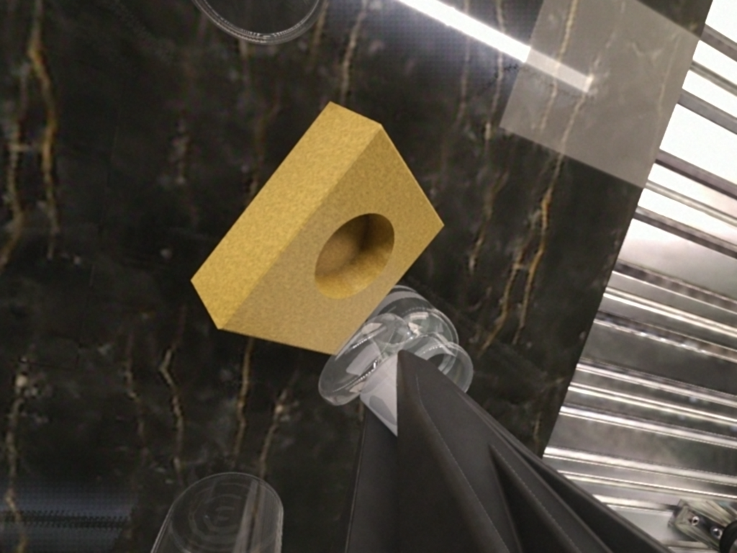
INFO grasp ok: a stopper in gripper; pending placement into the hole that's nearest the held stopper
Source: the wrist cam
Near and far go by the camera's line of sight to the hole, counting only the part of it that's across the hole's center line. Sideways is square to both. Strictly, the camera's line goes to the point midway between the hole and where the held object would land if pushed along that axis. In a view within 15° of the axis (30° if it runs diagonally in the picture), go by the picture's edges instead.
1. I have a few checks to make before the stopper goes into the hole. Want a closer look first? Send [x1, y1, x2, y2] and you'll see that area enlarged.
[150, 120, 470, 440]
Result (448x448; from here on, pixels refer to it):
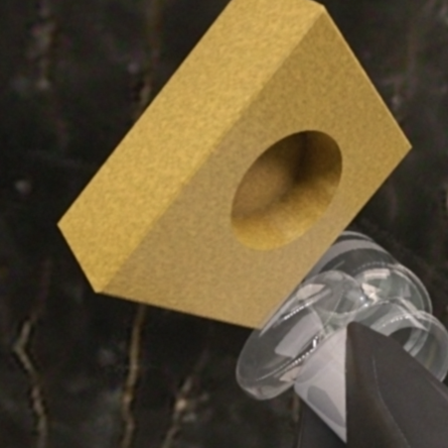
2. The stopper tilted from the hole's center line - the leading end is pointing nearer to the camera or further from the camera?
Nearer
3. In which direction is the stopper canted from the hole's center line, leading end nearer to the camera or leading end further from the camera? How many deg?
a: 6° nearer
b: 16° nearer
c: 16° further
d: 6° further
a
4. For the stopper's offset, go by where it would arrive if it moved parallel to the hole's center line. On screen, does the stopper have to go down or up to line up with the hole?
Up
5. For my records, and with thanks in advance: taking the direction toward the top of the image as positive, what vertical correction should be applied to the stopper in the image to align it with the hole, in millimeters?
+24.6 mm
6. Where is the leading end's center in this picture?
[294, 326]
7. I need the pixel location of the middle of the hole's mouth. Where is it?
[290, 193]
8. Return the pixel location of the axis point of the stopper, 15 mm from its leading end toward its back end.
[336, 369]
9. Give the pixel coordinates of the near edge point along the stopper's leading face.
[266, 310]
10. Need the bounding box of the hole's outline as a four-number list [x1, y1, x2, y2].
[230, 130, 342, 249]
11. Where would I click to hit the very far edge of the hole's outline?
[314, 223]
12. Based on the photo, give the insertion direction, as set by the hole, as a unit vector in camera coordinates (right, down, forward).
[-0.61, -0.55, 0.57]
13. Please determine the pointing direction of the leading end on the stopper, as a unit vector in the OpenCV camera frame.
[-0.67, -0.56, 0.48]
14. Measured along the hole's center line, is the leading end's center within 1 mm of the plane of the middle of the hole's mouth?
No
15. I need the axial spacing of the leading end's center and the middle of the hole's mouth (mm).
29.7 mm
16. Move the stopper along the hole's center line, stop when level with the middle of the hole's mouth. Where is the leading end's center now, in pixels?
[232, 256]
